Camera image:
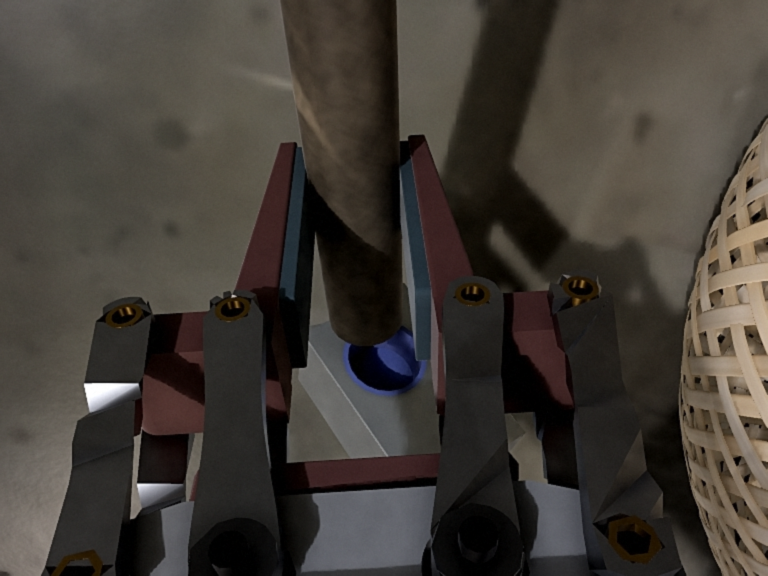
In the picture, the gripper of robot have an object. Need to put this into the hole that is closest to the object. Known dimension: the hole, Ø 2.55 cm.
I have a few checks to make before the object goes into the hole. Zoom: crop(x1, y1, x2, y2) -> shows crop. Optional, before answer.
crop(170, 120, 560, 510)
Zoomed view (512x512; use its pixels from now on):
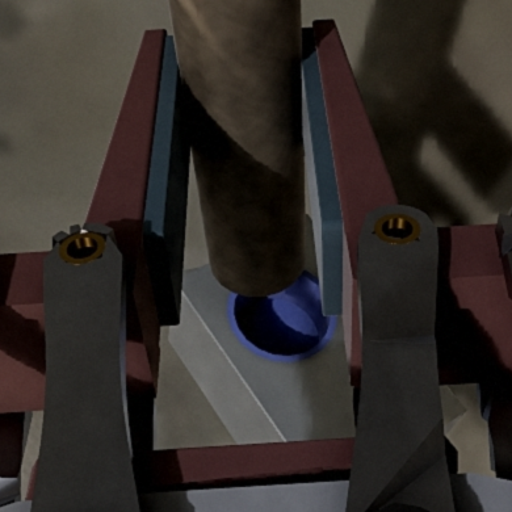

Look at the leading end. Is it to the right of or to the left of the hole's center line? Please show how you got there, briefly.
Leading end at [258, 260], hole at [282, 311]
Gap along the axis ≈ 17.9 mm
Pushed straight in, it lands at [249, 296]
Its miss has a component of 35.1 px to the left
Scale that way ≈ 3.79 px/mm
Offset = 35.1 / 3.79 = 9.3 mm
Final answer: left

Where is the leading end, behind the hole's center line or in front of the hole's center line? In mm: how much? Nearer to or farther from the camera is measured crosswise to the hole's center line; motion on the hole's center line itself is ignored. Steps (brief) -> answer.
Leading end at [258, 260], hole at [282, 311]
Gap along the axis ≈ 17.9 mm
Pushed straight in, it lands at [249, 296]
Its miss has a component of 5.6 px away from the viewer
Scale that way ≈ 3.3 px/mm
Offset = 5.6 / 3.3 = 1.7 mm
Final answer: behind, 1.7 mm

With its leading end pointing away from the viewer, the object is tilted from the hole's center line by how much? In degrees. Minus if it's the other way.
-1

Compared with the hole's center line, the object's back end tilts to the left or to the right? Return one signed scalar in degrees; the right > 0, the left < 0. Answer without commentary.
-10

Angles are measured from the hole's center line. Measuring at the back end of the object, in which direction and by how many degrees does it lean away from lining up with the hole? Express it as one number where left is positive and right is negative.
+10°
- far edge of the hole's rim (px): [292, 271]
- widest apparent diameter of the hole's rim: 97 px
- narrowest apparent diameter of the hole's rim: 84 px
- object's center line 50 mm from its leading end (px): [245, 116]
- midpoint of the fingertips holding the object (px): [243, 77]
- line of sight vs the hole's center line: 30°
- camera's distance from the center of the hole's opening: 22.2 cm
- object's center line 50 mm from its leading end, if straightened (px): [289, 127]
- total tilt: 11°
